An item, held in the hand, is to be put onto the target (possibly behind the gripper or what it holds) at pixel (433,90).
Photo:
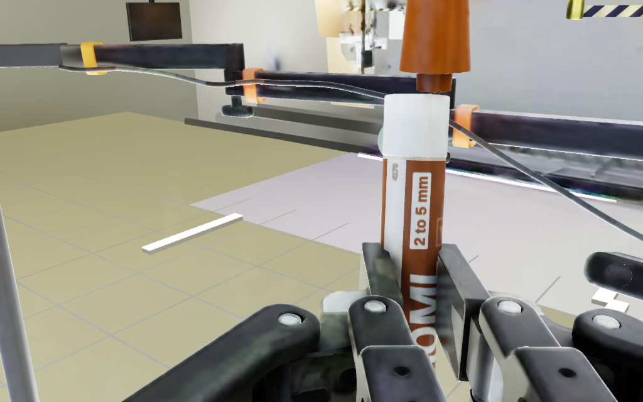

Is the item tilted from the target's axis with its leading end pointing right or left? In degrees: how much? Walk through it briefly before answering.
Leading end at [417, 96]
50 mm back along its center line: [409, 273]
If it were straight, that would be at [411, 262]
The difference has a component of 1.4 px left
At about 3.44 px/mm, that's 1.4 / 3.44 = 0.4 mm
Its rear end leans asin(0.4 / 50) = 0° that way
Answer: 0 degrees
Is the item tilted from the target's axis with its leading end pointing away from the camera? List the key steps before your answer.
Leading end at [417, 96]
50 mm back along its center line: [409, 273]
If it were straight, that would be at [411, 262]
The difference has a component of 15.0 px towards the camera
At about 1.41 px/mm, that's 15.0 / 1.41 = 10.6 mm
Its rear end leans asin(10.6 / 50) = 12° that way, so its leading end points away from the camera
Answer: Yes
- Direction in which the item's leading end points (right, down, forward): [0.03, -0.99, -0.11]
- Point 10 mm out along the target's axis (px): [432, 127]
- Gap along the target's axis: 2.1 mm
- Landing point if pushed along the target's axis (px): [417, 88]
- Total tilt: 12 degrees
